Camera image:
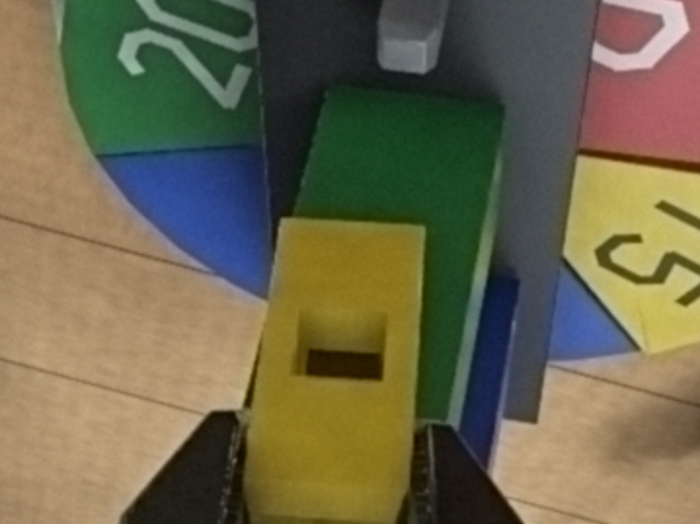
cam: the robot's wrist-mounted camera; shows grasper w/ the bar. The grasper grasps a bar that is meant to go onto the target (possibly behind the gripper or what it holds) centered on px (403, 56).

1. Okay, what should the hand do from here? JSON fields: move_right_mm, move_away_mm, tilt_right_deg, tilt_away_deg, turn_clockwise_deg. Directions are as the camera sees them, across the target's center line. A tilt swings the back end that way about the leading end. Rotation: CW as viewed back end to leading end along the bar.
{"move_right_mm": 0.1, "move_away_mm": 0.5, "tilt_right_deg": -5, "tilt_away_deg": 15, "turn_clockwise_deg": 0}

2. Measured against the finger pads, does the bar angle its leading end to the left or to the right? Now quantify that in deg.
2.7° right

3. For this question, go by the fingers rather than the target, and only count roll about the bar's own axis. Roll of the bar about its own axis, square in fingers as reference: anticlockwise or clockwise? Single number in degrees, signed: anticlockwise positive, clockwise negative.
1.1

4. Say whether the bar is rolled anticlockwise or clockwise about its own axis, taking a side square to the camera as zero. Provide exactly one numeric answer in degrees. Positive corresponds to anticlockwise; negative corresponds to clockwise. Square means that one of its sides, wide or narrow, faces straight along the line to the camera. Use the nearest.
3.0
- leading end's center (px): [350, 275]
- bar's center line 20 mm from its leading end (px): [336, 412]
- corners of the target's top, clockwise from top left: [377, 35], [430, 41], [429, 78], [377, 71]
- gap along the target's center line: 30.8 mm
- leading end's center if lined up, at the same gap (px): [351, 278]
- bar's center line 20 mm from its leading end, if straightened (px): [310, 443]
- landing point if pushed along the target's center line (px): [403, 53]
